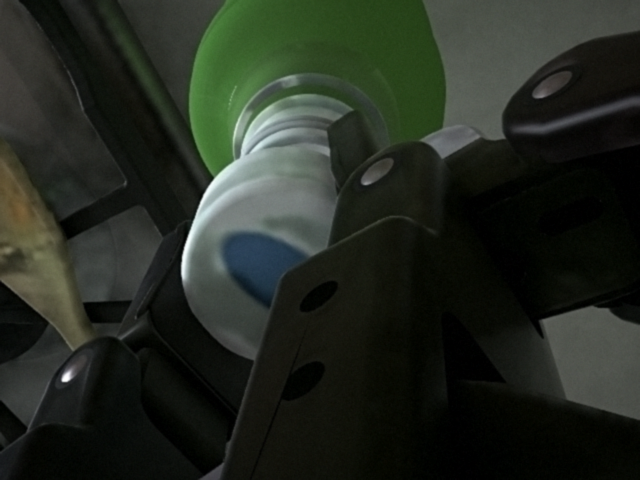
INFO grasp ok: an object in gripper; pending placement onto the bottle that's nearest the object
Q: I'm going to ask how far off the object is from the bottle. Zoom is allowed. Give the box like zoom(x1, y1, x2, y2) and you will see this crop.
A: zoom(160, 20, 520, 380)
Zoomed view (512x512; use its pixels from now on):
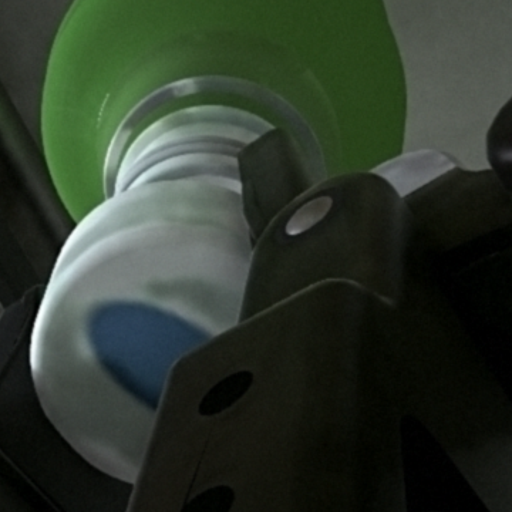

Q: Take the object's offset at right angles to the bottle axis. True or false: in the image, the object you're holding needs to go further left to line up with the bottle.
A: False

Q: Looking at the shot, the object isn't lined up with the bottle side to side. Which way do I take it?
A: Right

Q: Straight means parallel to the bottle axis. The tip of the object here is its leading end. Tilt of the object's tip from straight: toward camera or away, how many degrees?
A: Away, 5.6°

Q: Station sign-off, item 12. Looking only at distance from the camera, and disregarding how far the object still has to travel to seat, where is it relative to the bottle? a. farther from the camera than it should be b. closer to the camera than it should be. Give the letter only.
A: b

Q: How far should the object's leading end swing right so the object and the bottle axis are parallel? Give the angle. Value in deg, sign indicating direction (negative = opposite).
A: 1.8
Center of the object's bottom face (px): (181, 305)
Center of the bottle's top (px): (205, 256)
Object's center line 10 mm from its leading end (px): (178, 341)
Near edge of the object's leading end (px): (196, 180)
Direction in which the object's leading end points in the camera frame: [-0.01, -0.39, 0.92]
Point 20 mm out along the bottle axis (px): (196, 330)
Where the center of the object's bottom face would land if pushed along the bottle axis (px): (190, 246)
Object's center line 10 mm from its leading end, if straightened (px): (174, 348)
